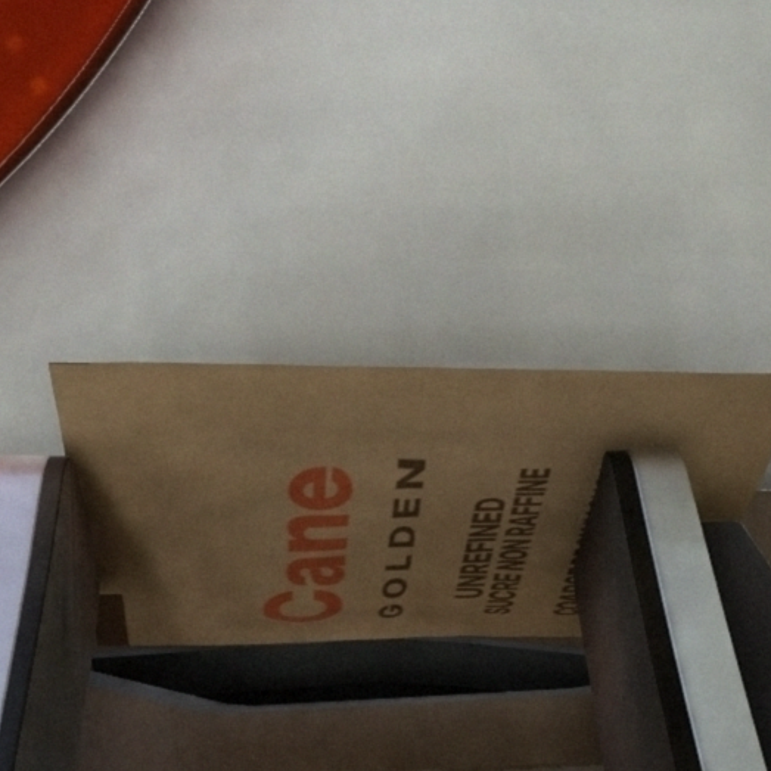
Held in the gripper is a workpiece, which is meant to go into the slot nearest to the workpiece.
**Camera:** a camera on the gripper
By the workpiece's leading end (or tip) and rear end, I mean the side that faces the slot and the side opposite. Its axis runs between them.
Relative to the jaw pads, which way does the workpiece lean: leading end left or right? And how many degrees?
left, 1.8°

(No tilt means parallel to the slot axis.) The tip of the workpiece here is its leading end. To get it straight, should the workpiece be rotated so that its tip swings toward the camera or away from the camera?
Away from the camera

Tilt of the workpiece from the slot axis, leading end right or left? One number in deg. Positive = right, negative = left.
-0.7

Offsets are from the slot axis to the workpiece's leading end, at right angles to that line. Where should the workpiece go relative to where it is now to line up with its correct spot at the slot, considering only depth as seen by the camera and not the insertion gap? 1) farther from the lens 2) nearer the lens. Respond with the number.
1

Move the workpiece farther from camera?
Yes

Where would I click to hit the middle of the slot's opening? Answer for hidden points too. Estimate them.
(392, 667)

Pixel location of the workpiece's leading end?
(398, 638)

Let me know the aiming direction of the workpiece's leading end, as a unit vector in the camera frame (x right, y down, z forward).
[-0.06, 0.71, 0.71]

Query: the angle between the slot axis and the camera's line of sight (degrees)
28.0°

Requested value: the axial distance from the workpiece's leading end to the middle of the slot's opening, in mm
10.6 mm

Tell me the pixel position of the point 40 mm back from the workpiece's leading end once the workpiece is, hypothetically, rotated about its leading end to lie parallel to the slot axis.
(428, 401)

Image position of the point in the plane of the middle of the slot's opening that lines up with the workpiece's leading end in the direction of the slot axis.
(392, 684)
